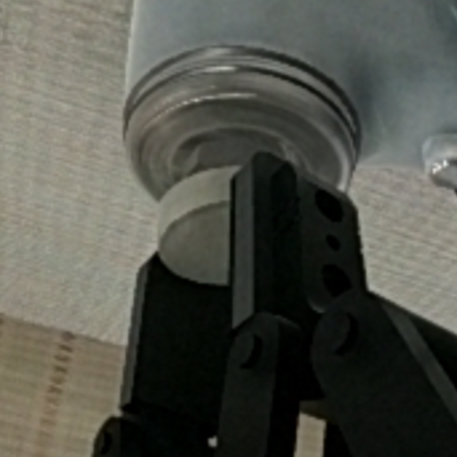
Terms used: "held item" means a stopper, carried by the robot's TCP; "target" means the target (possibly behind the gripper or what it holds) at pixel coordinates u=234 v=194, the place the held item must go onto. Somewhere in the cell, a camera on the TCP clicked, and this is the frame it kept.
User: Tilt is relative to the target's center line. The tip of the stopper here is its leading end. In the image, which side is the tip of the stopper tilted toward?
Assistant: Left
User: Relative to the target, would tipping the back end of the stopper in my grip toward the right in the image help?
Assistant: No
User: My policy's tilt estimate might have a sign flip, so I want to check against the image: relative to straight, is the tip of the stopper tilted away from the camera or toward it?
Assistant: The tip is tilted away from the camera.
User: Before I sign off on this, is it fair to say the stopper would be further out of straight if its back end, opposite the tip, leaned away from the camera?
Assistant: No
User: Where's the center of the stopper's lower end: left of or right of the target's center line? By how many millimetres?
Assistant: left, 0.8 mm
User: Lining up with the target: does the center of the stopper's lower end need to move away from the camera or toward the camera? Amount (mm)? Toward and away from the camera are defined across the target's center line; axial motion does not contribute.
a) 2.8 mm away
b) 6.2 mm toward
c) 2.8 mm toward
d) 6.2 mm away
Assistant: a
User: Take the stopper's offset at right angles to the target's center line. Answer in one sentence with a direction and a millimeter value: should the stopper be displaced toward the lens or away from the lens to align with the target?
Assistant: It should be displaced 2.8 mm away from the lens.
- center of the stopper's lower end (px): (228, 214)
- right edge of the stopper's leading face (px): (298, 212)
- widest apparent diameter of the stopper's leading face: 143 px
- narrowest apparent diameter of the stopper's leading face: 87 px
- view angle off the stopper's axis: 53°
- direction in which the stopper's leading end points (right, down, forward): [-0.06, -0.82, 0.57]
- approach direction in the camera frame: [0.14, -0.84, 0.53]
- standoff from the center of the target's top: 7.6 mm
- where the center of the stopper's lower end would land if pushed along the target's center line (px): (231, 186)
